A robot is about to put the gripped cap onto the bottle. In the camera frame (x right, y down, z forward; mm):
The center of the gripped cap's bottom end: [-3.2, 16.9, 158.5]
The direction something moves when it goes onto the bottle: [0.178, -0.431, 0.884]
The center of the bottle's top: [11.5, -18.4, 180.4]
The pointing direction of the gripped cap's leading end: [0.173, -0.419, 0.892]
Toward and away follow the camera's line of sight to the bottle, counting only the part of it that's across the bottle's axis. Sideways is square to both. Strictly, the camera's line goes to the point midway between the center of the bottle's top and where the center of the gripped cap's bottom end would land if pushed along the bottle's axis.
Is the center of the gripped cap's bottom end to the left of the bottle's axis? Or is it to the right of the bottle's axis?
Left
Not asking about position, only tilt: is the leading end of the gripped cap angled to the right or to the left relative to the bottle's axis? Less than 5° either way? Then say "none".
none
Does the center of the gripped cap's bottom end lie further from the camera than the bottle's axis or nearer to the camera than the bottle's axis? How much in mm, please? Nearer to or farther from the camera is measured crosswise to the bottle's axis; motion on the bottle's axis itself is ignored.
Further, 23.6 mm
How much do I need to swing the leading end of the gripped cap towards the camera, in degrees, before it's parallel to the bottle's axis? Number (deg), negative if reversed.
1
